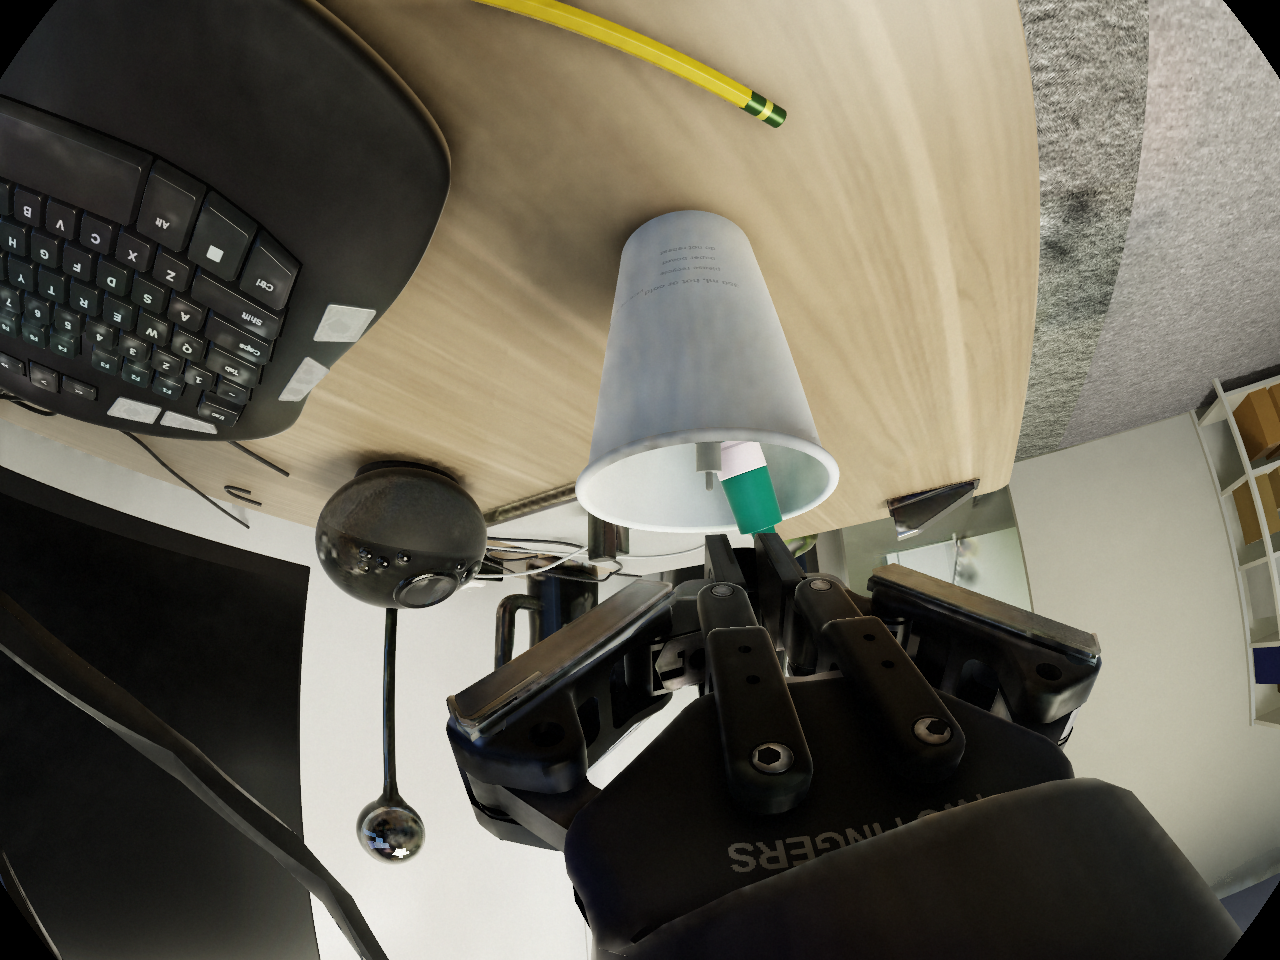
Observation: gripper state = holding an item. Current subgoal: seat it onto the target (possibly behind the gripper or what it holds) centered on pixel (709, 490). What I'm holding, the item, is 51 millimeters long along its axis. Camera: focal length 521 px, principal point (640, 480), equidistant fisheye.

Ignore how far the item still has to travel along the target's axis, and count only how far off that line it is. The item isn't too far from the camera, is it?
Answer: No, it isn't.
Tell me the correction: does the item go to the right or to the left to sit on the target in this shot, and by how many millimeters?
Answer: To the left, 8.0 millimeters
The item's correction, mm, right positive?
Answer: -8.0 mm
